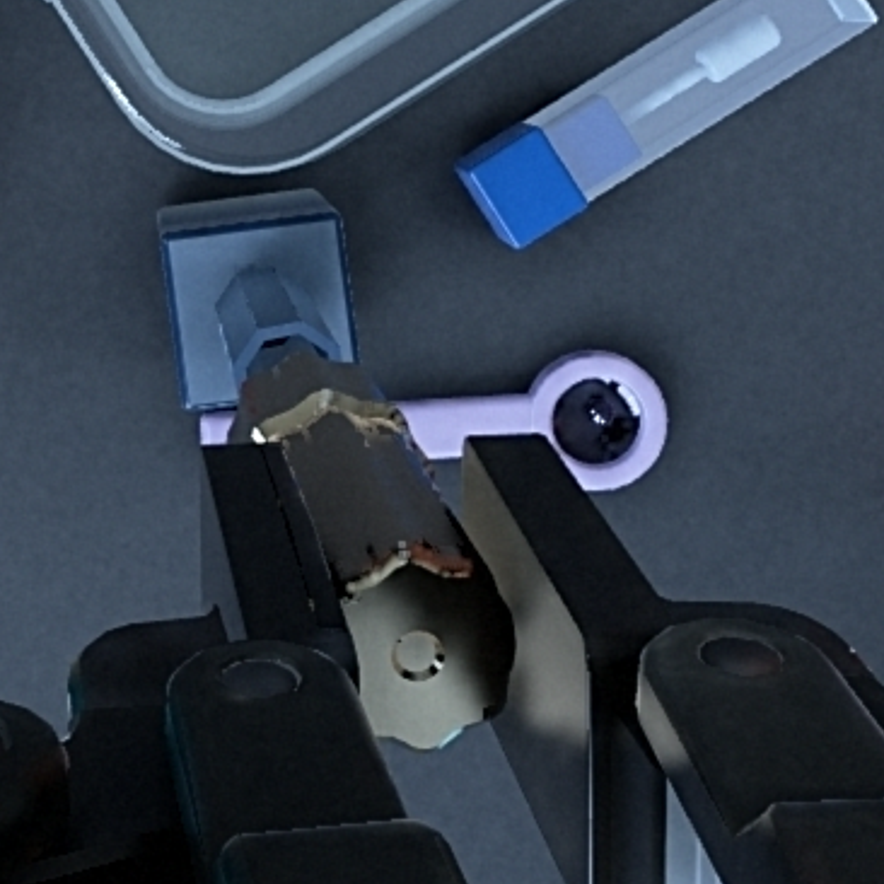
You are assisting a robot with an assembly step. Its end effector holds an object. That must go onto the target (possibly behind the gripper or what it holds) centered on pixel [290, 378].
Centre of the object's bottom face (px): (308, 430)
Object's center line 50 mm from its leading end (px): (409, 638)
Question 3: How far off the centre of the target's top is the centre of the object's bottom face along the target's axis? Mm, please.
Unclear from nearly end-on: roughly 8 to 33 mm. A look from the side would help.
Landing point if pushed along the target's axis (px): (286, 377)
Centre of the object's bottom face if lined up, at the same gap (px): (312, 431)
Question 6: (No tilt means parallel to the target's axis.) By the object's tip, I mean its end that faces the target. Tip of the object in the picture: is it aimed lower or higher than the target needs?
higher
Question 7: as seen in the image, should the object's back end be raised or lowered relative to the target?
it should be raised.
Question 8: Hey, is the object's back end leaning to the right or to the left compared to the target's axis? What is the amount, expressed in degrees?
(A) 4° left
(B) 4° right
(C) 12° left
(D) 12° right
B
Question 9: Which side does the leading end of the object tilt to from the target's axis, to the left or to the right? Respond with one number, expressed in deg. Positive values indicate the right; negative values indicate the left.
-4
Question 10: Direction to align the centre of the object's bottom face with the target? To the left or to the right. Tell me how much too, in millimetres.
Right, 0.4 mm
